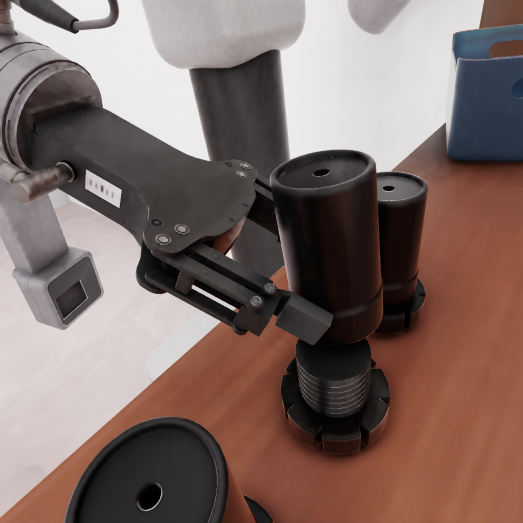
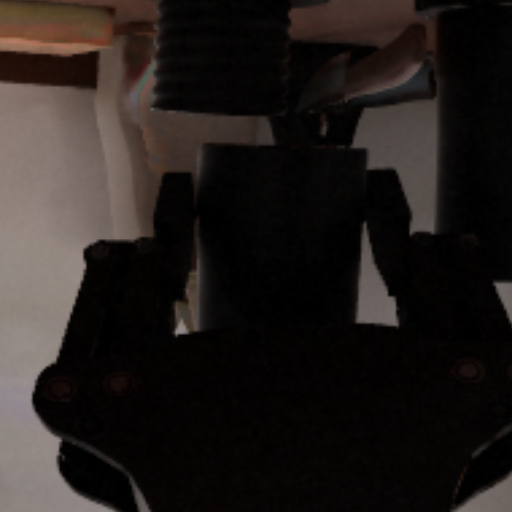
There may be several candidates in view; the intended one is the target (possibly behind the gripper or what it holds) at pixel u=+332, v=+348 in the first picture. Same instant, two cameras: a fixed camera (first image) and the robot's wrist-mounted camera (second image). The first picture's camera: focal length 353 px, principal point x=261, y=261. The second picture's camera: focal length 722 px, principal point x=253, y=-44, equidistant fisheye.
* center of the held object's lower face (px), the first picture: x=337, y=311
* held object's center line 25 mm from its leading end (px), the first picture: x=332, y=271
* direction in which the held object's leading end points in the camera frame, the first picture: [0.20, 0.80, 0.56]
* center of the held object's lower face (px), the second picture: x=283, y=146
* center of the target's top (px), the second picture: x=218, y=112
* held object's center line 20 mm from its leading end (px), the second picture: x=280, y=223
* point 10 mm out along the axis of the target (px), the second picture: x=216, y=150
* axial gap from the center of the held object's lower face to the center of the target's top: 8.0 mm
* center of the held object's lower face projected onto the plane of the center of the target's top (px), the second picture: x=284, y=115
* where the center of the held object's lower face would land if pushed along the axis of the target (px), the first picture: x=337, y=322

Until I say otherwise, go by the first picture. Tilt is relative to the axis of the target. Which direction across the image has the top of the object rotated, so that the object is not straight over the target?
Left

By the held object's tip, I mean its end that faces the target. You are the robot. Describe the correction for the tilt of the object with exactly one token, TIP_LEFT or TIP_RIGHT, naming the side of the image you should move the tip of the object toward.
TIP_LEFT

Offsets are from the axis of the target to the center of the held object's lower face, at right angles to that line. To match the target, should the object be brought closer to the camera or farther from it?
Closer

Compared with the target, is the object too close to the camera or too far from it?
Too far

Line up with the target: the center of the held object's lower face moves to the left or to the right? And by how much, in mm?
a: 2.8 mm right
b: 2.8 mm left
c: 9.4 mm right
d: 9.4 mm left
b

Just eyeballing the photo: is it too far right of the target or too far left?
It's too far right.

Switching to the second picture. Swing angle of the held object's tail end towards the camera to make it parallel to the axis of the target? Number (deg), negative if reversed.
-4.2

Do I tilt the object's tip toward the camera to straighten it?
Yes.
